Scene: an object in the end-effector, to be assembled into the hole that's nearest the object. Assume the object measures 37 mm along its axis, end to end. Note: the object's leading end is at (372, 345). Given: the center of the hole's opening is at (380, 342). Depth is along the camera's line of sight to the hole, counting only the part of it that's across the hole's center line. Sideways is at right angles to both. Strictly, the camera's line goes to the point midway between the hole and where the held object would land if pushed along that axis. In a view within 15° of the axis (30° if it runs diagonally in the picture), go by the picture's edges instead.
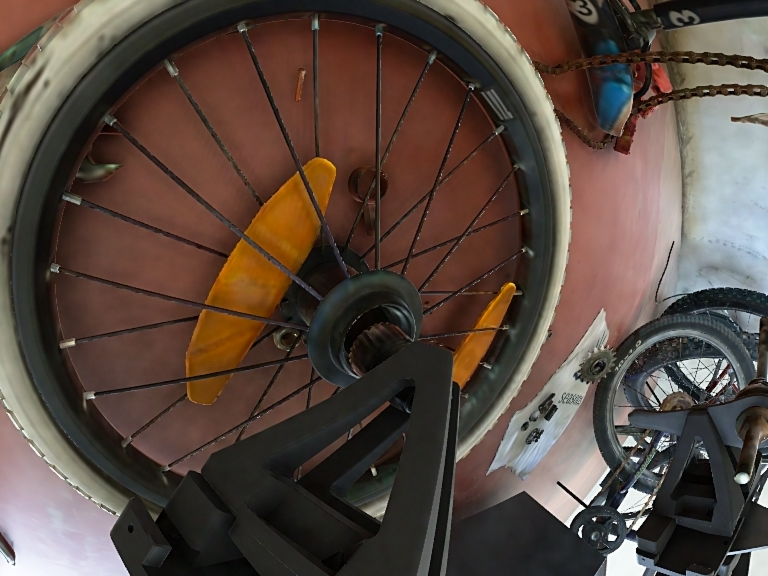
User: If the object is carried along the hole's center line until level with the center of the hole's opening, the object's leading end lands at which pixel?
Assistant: (362, 336)
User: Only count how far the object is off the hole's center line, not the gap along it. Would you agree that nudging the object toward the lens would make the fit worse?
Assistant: Yes
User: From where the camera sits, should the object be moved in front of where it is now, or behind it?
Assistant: behind
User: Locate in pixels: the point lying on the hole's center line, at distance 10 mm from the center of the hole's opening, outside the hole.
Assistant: (392, 353)
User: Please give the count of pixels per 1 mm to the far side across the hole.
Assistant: 1.7
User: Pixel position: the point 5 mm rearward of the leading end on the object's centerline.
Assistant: (379, 352)
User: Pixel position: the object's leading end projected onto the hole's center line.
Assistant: (389, 351)
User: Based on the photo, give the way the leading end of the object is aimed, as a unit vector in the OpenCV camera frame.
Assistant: [-0.60, -0.45, 0.66]
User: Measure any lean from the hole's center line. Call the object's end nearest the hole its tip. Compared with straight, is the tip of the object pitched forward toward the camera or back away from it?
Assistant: The tip is pitched forward toward the camera.
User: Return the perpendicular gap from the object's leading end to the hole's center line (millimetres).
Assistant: 9.9
